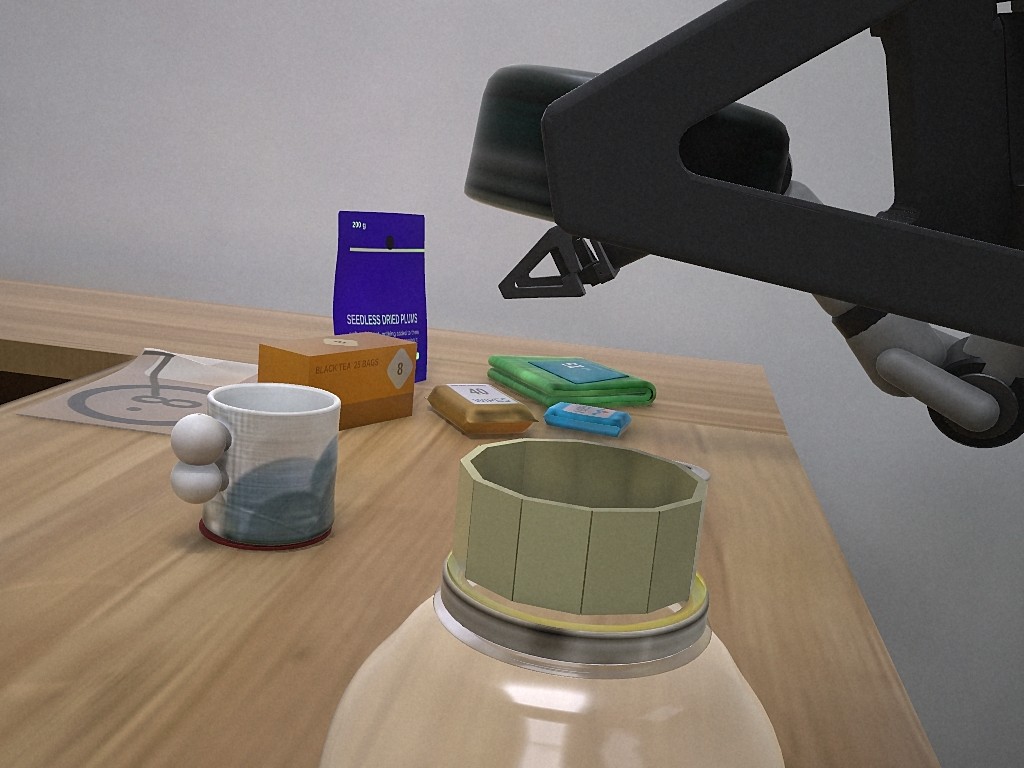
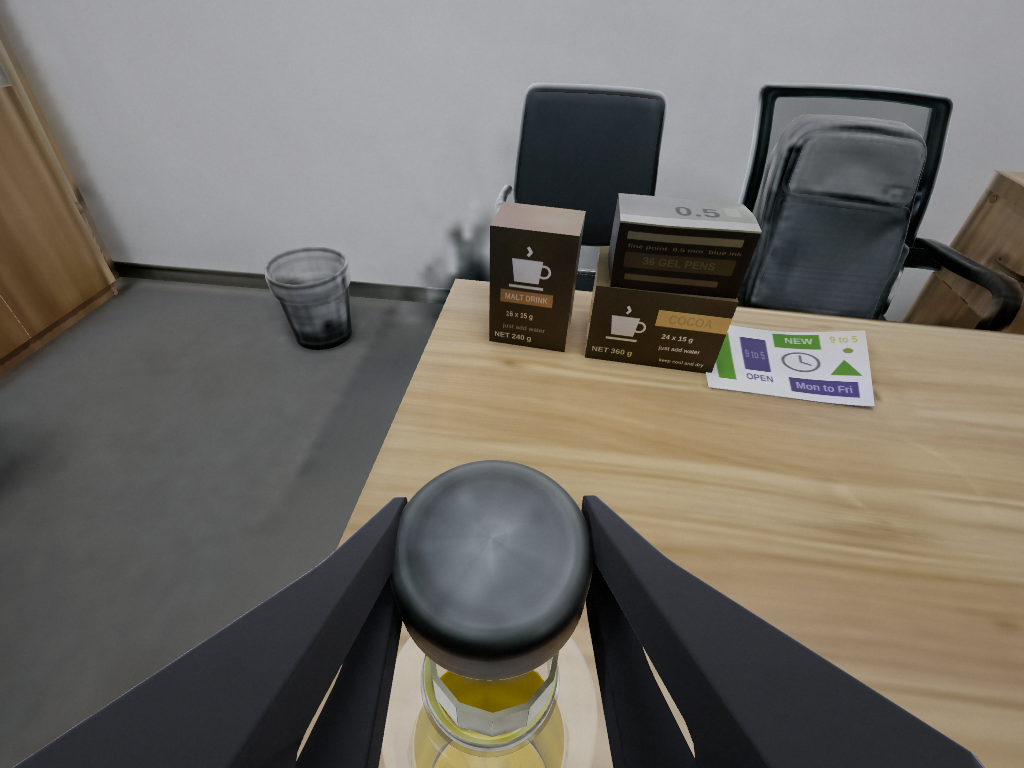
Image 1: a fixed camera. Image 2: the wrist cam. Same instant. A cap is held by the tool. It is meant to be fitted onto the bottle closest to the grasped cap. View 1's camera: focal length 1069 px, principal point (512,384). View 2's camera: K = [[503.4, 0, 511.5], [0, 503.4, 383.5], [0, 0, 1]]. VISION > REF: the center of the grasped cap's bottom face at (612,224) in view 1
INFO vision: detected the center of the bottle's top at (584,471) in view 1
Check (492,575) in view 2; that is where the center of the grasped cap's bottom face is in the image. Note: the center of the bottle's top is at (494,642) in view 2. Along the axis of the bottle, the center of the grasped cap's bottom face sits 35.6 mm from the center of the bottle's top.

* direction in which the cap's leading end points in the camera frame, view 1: [-0.19, 0.96, 0.22]
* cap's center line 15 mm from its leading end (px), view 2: (491,545)
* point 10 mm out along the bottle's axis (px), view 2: (494,625)
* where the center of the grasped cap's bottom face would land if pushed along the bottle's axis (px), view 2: (490,642)
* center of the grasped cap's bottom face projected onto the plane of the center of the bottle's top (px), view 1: (585,473)
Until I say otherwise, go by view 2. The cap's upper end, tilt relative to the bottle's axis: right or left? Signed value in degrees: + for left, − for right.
1
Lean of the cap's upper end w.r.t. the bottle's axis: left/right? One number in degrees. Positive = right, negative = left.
-1
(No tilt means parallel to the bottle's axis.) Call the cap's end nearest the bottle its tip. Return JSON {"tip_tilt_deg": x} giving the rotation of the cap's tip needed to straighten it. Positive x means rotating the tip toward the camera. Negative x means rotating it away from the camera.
{"tip_tilt_deg": 6}
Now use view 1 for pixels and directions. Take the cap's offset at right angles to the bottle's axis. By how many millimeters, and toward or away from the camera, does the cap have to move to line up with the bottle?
1 mm away from the camera.
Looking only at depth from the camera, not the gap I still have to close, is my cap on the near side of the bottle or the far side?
It's on the near side.
